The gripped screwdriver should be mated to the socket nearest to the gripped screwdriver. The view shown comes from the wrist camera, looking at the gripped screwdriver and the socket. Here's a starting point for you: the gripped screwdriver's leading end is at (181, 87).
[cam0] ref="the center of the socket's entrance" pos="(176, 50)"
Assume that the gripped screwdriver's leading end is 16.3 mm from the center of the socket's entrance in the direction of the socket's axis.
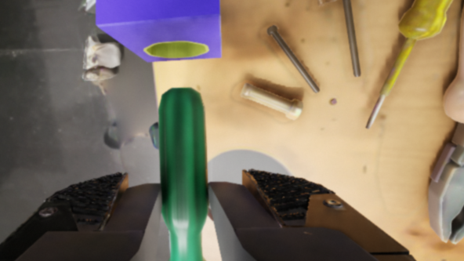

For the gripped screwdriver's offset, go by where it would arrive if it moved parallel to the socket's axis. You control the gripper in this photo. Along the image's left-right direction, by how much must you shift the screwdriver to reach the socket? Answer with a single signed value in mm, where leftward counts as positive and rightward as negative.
+1.8 mm

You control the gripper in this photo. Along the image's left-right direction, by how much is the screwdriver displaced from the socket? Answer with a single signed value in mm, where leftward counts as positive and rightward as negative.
-1.8 mm

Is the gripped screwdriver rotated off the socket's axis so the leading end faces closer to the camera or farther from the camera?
closer

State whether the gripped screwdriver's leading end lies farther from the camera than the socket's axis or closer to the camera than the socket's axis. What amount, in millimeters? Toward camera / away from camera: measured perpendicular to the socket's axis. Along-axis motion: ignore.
farther, 7.3 mm

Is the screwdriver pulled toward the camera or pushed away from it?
pushed

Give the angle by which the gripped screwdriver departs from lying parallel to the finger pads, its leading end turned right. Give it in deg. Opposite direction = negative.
-0.3
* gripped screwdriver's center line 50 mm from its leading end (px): (184, 187)
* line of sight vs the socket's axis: 75.4 degrees
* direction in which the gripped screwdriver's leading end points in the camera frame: [-0.03, -1.00, -0.08]
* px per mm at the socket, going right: 2.2
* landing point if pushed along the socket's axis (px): (180, 54)
